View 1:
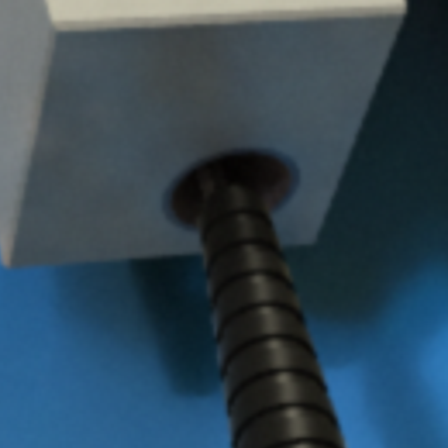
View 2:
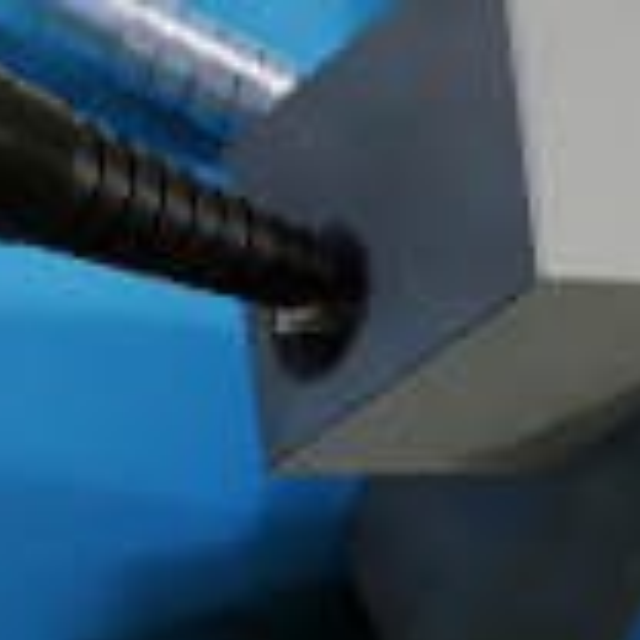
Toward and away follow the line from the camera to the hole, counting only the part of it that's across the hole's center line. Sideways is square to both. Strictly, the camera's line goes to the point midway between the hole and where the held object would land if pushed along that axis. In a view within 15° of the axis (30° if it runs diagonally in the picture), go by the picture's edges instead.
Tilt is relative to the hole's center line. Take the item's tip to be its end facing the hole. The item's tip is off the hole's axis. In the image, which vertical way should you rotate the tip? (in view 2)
Up
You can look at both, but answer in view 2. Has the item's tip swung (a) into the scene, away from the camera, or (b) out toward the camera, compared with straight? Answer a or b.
a
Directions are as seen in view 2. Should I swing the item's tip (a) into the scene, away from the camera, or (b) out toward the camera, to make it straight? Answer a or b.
b
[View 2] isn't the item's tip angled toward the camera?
no
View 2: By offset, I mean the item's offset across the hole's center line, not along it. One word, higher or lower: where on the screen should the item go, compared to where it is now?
lower
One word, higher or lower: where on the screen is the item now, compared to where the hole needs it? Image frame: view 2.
higher
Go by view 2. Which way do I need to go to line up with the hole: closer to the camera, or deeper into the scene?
Deeper into the scene.
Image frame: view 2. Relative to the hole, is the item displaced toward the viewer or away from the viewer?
Toward the viewer
